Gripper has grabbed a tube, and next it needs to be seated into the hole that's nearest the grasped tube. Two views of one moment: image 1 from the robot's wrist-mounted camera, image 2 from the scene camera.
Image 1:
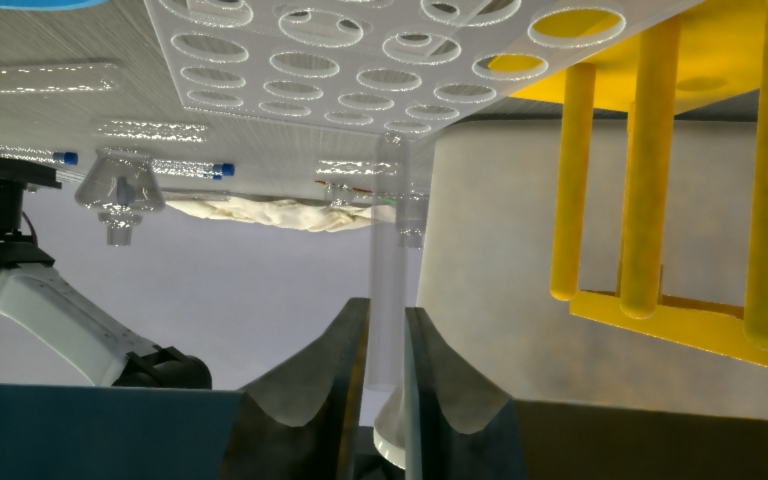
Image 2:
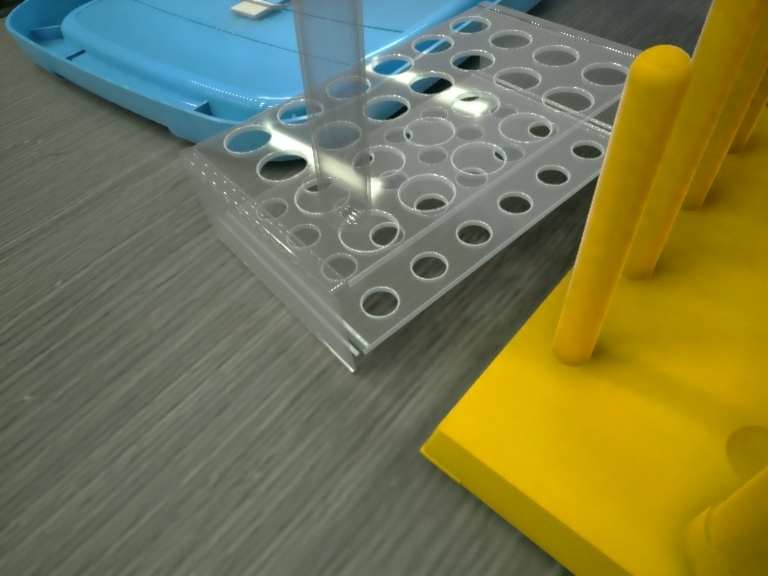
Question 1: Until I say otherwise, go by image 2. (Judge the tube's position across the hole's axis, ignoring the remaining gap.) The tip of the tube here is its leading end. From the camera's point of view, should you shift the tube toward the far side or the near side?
The near side
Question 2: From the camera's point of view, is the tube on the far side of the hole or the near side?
The far side
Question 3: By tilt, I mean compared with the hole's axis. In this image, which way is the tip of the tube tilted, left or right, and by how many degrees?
Left, 4 degrees
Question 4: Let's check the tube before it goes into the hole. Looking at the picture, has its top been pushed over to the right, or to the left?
Right
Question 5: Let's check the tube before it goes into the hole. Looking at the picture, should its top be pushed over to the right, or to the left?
Left
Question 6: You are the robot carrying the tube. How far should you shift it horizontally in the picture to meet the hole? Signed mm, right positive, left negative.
+5 mm
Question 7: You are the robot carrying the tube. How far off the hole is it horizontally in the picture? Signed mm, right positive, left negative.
-5 mm
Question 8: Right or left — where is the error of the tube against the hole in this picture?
Left
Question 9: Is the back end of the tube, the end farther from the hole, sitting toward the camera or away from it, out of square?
Away from it
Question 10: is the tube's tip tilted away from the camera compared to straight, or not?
no
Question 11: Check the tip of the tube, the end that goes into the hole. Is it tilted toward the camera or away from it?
Toward the camera
